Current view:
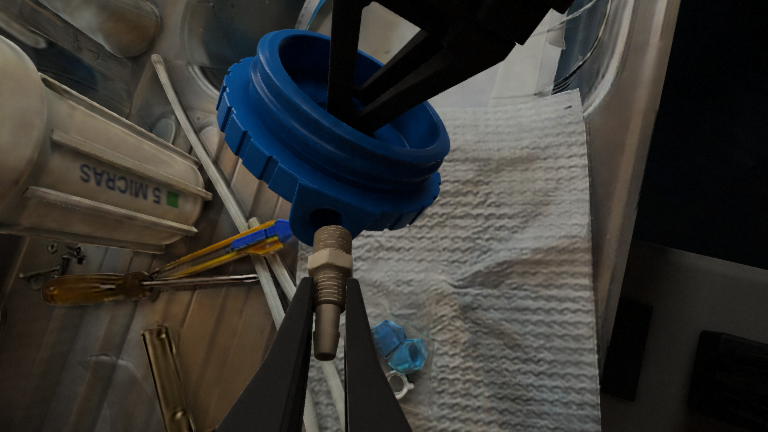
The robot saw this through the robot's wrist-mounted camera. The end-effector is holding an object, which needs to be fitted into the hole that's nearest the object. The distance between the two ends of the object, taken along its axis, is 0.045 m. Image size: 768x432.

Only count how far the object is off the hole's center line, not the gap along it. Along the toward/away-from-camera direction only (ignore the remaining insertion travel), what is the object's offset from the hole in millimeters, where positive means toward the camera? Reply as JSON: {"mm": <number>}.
{"mm": 7.9}

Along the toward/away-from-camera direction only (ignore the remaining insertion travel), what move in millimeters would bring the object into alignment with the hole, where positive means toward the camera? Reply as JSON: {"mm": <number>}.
{"mm": -7.9}

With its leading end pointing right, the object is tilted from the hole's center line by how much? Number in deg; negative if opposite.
1

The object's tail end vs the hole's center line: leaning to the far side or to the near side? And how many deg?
far side, 8°

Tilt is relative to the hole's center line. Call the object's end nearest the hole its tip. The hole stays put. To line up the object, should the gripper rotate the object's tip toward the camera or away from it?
Rotate the tip 8° away from the camera.

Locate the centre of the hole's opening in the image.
(325, 224)

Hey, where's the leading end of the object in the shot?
(333, 236)

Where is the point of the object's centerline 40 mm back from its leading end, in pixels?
(325, 342)

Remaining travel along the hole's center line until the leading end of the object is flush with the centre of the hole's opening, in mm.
14.5 mm

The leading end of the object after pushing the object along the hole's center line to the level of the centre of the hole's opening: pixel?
(334, 209)

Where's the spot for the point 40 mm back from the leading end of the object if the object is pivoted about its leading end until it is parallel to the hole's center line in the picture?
(328, 333)
